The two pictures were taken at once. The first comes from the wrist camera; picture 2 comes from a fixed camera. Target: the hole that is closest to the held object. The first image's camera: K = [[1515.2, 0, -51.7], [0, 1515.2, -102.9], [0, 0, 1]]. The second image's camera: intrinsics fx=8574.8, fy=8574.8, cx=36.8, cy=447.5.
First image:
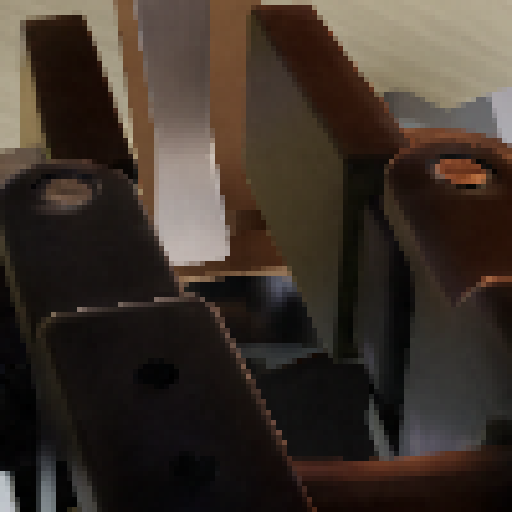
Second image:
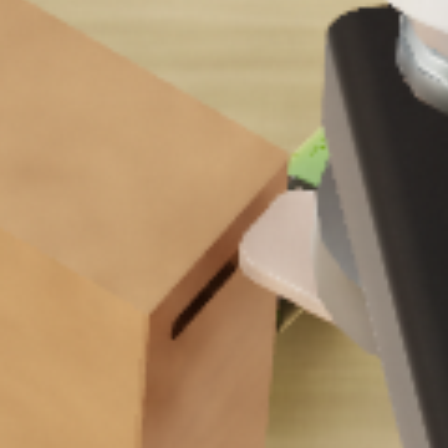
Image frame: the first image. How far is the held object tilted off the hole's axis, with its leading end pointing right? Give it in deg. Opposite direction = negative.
+0.2
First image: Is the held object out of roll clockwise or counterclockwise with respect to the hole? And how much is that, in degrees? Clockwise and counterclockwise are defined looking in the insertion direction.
counterclockwise, 0.3°
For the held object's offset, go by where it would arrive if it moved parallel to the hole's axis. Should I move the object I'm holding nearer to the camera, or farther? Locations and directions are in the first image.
I should move it farther.
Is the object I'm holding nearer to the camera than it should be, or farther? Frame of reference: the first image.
It's nearer than it should be.
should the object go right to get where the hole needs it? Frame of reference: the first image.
yes
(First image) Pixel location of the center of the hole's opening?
[234, 221]
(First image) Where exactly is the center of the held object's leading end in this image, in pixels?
[192, 255]
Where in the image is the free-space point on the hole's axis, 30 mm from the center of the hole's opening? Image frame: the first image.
[235, 159]
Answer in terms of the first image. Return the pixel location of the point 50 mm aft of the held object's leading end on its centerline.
[183, 149]
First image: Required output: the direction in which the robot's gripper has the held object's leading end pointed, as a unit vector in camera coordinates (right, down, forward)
[0.16, 0.48, 0.86]
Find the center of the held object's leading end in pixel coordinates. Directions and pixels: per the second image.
[259, 222]
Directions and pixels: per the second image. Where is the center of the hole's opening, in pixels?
[206, 294]
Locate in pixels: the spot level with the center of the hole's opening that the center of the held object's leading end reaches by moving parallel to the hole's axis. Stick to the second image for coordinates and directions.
[251, 217]
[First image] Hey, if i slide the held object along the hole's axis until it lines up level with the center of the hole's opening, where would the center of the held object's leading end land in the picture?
[192, 257]
